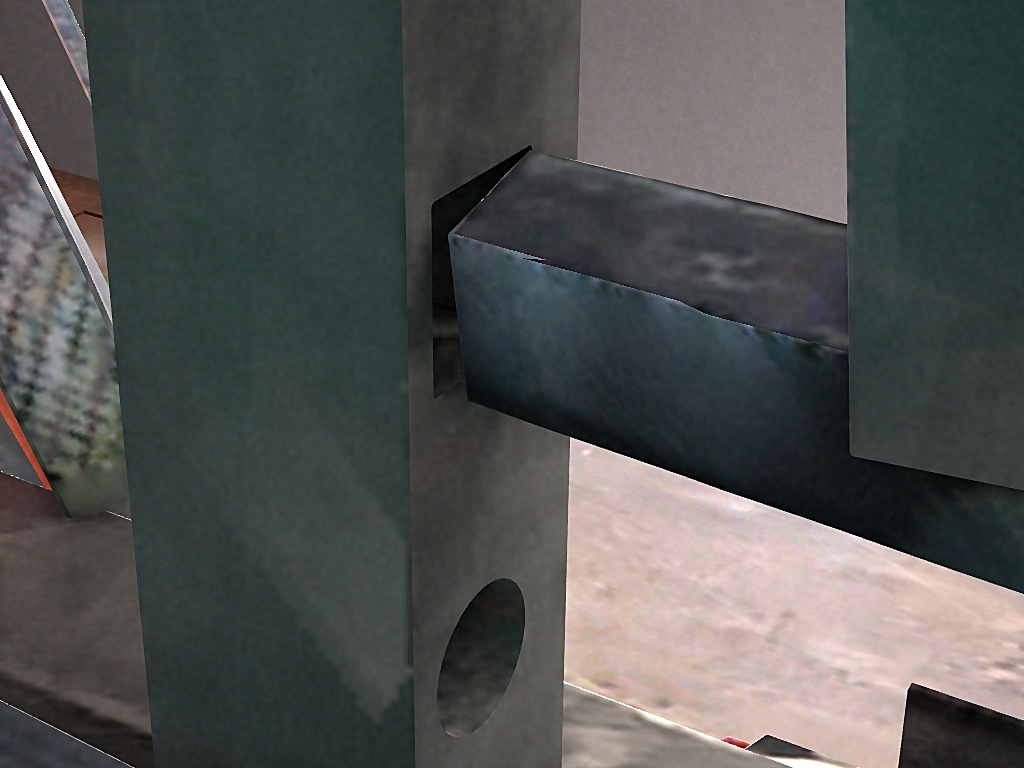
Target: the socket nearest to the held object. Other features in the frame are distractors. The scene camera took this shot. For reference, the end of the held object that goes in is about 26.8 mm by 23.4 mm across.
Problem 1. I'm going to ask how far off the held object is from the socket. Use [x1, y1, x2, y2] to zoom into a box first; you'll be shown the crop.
[360, 0, 970, 610]
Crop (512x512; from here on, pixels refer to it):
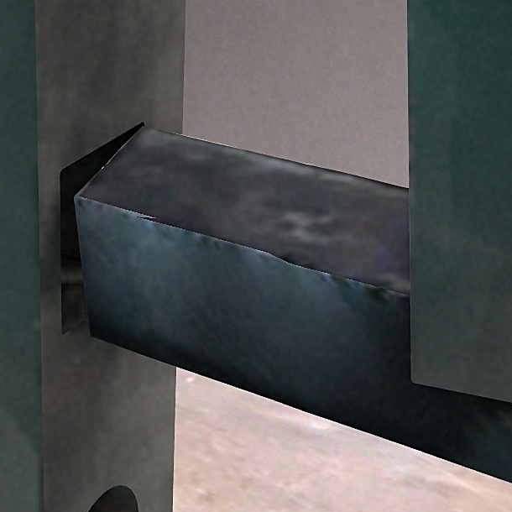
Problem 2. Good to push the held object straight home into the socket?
No. Twist the held object 12 deg clockwise, as seen from its back end. Then slide it straight in.
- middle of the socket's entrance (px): (103, 227)
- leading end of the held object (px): (113, 230)
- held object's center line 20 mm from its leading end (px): (226, 263)
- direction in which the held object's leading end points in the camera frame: [-0.85, -0.27, 0.44]
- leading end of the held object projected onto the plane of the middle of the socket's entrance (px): (103, 228)
